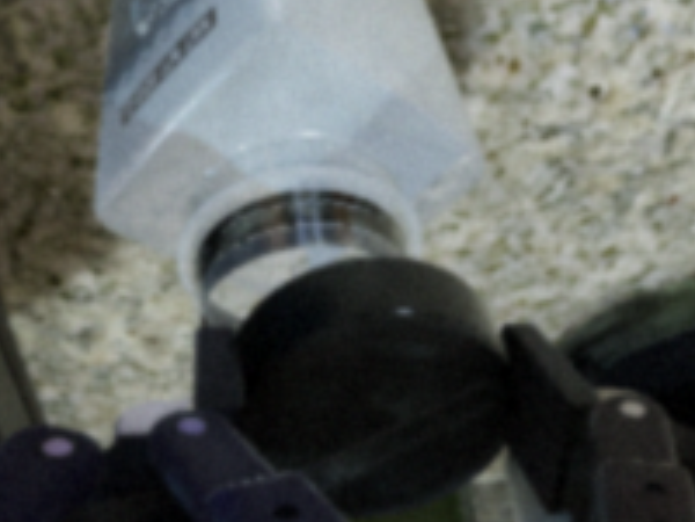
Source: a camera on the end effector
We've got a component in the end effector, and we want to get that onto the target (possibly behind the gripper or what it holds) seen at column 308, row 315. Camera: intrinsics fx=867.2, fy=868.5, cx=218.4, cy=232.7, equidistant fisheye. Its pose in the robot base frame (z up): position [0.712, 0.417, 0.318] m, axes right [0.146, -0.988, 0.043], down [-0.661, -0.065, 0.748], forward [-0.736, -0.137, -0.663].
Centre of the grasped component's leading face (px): [364, 362]
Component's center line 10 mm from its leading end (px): [371, 398]
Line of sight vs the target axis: 54 degrees
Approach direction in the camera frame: [-0.04, -0.75, 0.66]
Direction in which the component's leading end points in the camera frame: [-0.01, -0.58, 0.82]
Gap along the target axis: 15.6 mm
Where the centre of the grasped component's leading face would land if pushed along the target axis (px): [354, 301]
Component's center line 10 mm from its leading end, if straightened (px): [371, 405]
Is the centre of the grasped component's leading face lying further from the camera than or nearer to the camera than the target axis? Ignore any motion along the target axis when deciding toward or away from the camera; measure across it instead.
Nearer
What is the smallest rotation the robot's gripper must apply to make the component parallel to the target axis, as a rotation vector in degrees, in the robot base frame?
[4, -13, 0]
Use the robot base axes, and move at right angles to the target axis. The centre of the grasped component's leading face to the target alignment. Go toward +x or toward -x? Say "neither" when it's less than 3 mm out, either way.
-x
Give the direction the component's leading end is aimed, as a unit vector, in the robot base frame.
[-0.22, -0.07, -0.97]
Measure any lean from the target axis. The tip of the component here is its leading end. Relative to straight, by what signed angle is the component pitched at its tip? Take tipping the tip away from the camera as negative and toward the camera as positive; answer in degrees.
-13°
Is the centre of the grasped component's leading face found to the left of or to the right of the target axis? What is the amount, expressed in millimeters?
Right, 10.1 mm
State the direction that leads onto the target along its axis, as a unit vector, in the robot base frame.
[0.00, 0.00, -1.00]
